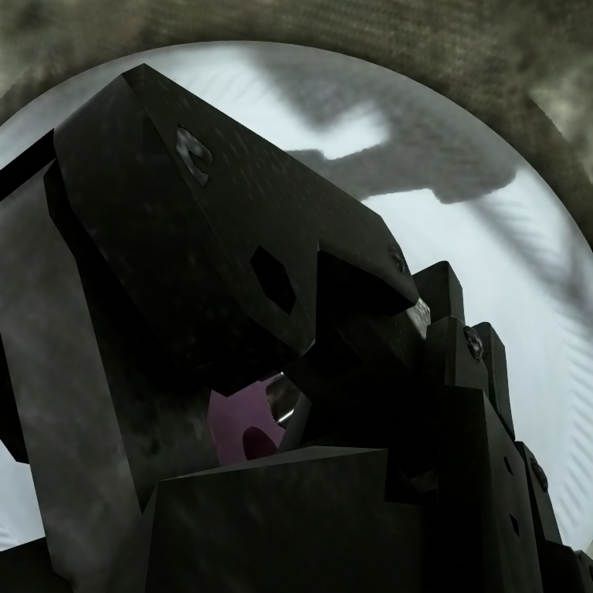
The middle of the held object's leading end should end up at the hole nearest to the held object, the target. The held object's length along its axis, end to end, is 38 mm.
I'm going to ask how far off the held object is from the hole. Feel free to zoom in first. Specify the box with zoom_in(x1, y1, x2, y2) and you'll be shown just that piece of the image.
zoom_in(160, 310, 350, 500)
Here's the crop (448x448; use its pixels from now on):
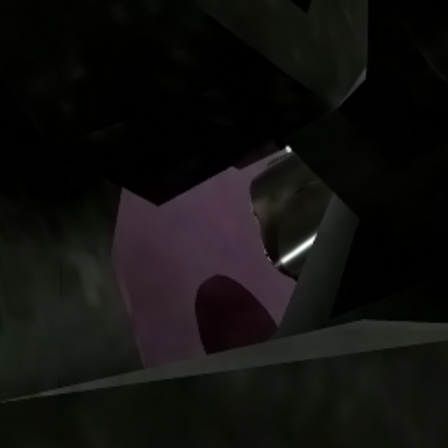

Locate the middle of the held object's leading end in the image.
(294, 229)

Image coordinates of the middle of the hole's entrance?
(248, 348)

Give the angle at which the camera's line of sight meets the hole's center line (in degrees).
64°

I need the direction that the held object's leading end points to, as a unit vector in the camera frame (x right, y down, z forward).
[-0.80, 0.46, 0.40]

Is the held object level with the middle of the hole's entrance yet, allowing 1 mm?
no

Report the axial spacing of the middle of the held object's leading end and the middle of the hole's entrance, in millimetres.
11 mm

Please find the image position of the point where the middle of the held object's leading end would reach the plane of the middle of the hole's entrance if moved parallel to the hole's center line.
(210, 280)

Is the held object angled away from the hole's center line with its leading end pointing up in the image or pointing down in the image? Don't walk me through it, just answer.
up

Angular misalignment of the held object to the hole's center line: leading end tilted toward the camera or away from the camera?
away

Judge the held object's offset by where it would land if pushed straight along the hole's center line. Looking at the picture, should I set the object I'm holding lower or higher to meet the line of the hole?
lower

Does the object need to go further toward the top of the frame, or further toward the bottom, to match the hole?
Further toward the bottom
